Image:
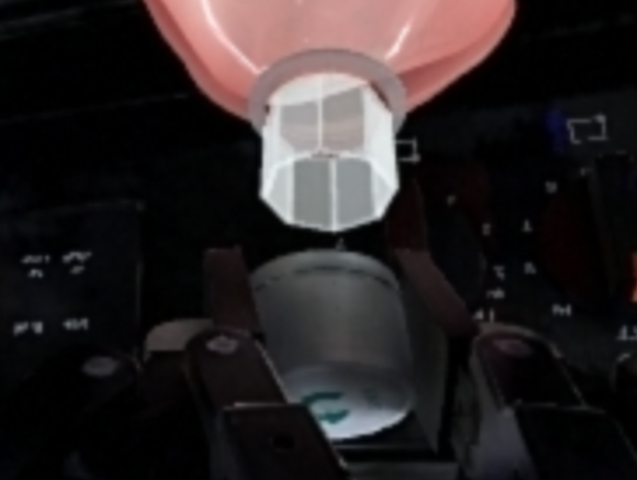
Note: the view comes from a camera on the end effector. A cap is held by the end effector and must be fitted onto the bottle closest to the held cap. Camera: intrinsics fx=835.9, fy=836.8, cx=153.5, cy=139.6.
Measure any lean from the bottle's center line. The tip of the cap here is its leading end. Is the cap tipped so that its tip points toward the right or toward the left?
Its tip points toward the left.
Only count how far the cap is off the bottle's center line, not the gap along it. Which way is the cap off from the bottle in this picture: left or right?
left
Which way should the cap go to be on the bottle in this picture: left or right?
right
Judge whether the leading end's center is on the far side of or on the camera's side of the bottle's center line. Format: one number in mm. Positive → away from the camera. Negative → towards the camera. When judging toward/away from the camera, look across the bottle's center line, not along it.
+15
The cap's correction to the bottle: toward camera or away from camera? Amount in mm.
Toward camera, 15 mm.
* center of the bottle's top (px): (327, 192)
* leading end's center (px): (317, 295)
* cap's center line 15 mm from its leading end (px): (327, 364)
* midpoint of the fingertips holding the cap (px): (310, 294)
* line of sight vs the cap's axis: 58°
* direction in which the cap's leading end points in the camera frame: [0.00, -0.73, 0.69]
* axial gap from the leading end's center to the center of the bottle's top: 14 mm
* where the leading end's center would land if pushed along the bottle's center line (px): (316, 236)
